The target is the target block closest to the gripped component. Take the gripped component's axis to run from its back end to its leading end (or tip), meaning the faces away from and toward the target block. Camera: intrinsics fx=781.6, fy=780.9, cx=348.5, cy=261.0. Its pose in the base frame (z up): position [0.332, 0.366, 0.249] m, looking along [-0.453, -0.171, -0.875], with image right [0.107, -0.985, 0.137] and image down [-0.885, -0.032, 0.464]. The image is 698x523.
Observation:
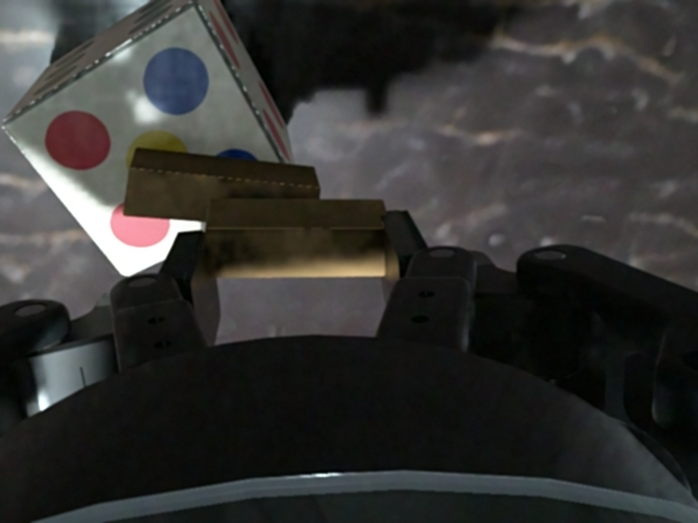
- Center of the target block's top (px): x=223, y=200
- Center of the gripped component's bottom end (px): x=295, y=222
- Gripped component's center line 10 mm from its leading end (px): x=296, y=243
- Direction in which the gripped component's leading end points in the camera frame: [-0.09, -0.52, 0.85]
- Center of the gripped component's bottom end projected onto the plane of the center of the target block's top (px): x=293, y=211
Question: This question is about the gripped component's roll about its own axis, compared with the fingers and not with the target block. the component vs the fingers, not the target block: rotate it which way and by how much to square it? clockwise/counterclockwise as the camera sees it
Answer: counterclockwise, 6.1°
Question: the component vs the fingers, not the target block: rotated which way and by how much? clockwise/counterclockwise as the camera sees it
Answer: clockwise, 6.1°
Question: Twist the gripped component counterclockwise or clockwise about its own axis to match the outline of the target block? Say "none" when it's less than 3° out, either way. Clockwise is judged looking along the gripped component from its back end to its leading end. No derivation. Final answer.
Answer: Clockwise
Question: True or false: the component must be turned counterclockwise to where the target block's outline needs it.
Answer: False
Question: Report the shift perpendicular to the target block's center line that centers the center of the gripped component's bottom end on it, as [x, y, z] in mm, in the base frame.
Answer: [2.0, 17.0, 0.0]
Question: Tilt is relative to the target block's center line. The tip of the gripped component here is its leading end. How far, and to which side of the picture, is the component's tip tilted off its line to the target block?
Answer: 3.0° to the right
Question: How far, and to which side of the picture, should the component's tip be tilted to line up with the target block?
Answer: 3.0° to the left
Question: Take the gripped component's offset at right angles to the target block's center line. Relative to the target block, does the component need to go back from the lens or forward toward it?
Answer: Forward toward the lens, 4.3 mm.
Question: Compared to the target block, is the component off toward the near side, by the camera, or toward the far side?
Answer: Toward the far side, 4.3 mm.
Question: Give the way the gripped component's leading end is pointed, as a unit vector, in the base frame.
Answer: [0.06, -0.04, -1.00]
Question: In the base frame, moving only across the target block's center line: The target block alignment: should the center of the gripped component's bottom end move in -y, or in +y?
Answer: +y
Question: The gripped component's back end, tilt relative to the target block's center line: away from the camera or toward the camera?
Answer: Away
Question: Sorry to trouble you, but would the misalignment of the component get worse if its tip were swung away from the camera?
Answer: No
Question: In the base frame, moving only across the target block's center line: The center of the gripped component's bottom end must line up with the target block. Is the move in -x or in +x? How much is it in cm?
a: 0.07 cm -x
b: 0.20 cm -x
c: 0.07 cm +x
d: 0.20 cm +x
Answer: d
